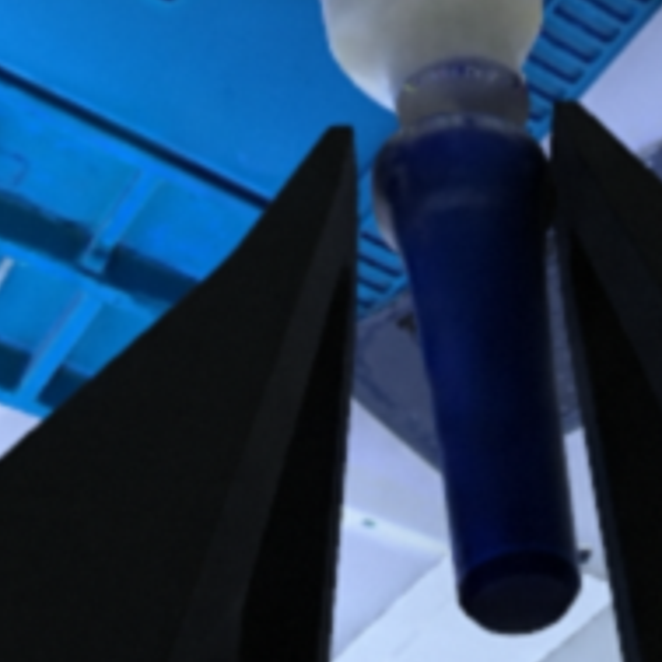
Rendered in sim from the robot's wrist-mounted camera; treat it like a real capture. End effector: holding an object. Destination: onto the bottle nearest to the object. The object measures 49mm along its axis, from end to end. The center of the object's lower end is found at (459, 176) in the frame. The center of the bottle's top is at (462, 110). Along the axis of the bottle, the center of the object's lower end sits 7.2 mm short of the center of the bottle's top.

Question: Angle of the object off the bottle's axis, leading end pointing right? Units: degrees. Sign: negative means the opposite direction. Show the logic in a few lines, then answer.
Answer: Leading end at (459, 176)
30 mm back along its center line: (492, 390)
If it were straight, that would be at (486, 389)
The difference has a component of 5.9 px right
At about 10.48 px/mm, that's 5.9 / 10.48 = 0.6 mm
Its tail end leans asin(0.6 / 30) = 1° that way, so its leading end points left
Final answer: -1
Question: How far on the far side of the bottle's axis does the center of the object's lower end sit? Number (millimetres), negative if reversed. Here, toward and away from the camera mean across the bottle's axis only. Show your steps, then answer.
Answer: Leading end at (459, 176), bottle at (462, 110)
Gap along the axis ≈ 7.2 mm
Pushed straight on, it lands at (455, 140)
Its miss has a component of 28.4 px farther from the camera
Scale that way ≈ 6.15 px/mm
Offset = 28.4 / 6.15 = 4.6 mm
Final answer: +4.6
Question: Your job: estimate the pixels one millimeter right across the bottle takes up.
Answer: 7.6
